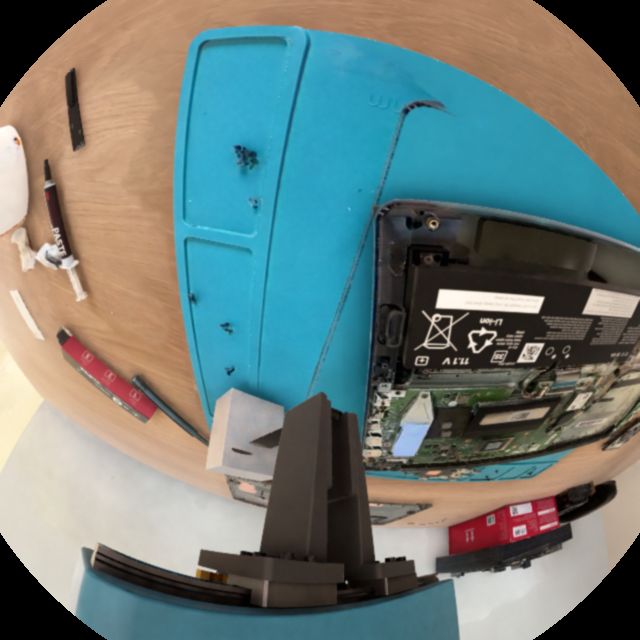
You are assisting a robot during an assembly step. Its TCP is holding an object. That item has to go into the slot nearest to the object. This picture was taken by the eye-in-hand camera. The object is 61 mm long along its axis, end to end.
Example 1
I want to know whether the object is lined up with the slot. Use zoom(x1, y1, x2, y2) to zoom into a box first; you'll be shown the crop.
zoom(220, 390, 320, 490)
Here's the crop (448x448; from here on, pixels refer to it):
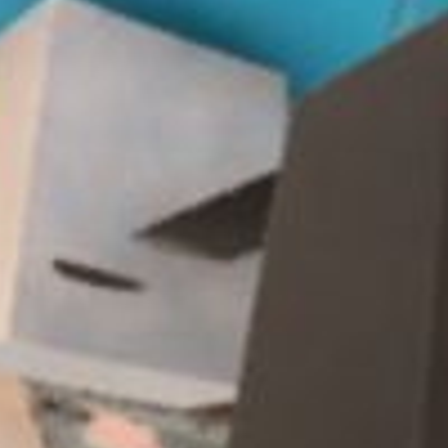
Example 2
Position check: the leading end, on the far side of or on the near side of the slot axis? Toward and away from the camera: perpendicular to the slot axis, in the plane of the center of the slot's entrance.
Near side
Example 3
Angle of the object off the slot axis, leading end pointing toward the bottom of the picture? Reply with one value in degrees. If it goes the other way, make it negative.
1.0
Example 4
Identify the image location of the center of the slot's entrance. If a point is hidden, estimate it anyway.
[100, 278]
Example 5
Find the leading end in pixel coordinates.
[174, 252]
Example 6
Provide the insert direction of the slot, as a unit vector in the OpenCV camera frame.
[-0.67, 0.53, 0.53]
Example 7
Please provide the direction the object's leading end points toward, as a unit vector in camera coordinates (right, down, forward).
[-0.72, 0.54, 0.44]
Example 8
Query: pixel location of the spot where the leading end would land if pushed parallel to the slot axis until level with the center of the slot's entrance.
[89, 281]
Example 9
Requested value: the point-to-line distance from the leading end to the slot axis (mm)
1.9 mm
